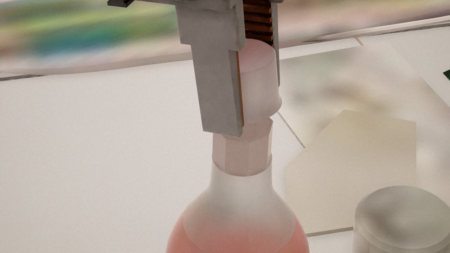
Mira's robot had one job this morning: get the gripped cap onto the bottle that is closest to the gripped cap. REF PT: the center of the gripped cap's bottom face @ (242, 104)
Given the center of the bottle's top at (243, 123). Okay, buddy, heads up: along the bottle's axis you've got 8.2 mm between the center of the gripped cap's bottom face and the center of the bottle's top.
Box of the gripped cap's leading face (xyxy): [203, 85, 281, 124]
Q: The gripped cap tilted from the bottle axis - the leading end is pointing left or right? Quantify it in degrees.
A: Right, 7.3°
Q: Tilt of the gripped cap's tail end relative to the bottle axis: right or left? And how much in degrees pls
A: Left, 7.3°
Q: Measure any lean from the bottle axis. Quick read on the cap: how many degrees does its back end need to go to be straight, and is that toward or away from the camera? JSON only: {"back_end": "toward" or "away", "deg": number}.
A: {"back_end": "toward", "deg": 7.7}
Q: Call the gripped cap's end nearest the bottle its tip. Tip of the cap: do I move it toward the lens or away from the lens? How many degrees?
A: Away from the lens, 7.7°
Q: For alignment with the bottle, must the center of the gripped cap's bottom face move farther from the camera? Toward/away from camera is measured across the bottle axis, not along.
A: No
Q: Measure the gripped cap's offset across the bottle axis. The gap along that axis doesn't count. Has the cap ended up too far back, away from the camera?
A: Yes
